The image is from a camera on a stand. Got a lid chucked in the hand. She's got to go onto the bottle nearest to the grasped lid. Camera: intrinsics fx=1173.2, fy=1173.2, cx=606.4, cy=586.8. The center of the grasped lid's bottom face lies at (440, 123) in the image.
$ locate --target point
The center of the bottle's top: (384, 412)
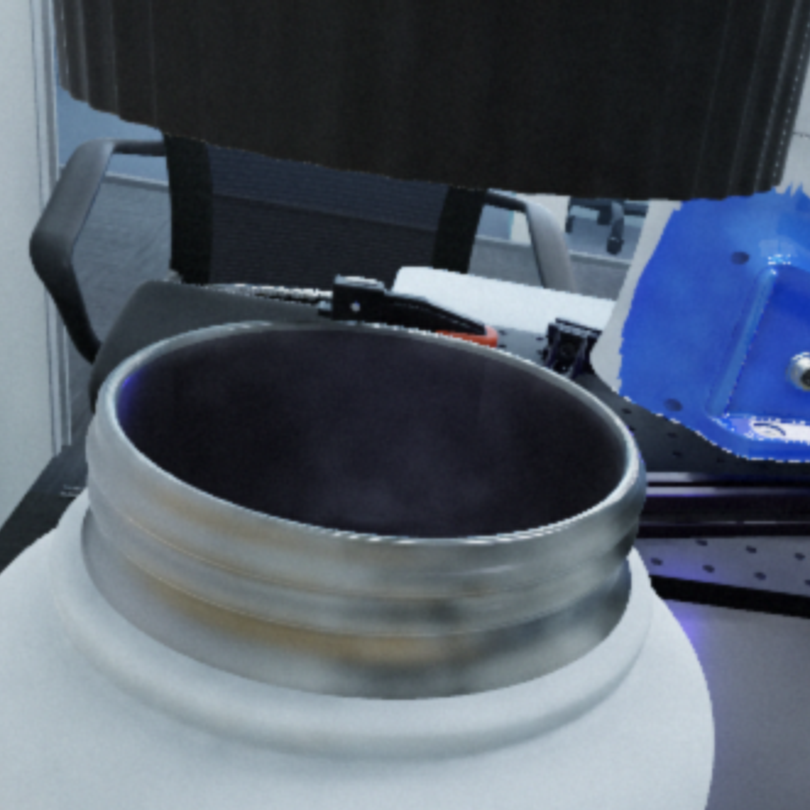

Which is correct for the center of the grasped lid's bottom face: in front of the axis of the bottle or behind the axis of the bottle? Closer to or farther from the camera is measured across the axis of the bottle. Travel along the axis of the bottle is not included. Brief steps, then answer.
Bottom at (440, 123), bottle at (384, 412)
Gap along the axis ≈ 29.8 mm
Pushed straight on, it lands at (408, 403)
Its miss has a component of 12.0 px away from the viewer
Scale that way ≈ 3.59 px/mm
Offset = 12.0 / 3.59 = 3.3 mm
Answer: behind
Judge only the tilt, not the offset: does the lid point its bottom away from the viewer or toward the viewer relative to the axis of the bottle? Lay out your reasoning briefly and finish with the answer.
If it were straight, the lid would be seen about 80° from end-on
It's seen about 83° from end-on
Its top leans 83 - 80 = 3° away from the viewer, so its bottom points toward the viewer
Answer: toward
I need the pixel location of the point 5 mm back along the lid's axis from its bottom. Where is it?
(443, 69)
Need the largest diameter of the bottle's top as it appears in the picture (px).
551 px
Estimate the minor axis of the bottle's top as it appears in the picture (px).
219 px
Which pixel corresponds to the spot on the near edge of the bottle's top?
(367, 543)
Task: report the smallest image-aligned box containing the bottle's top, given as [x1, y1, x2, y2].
[95, 317, 640, 545]
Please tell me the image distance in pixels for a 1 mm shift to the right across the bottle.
9.4
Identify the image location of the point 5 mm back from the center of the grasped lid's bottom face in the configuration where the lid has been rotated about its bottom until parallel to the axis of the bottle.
(446, 69)
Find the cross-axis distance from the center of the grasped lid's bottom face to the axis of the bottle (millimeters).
4.2 mm
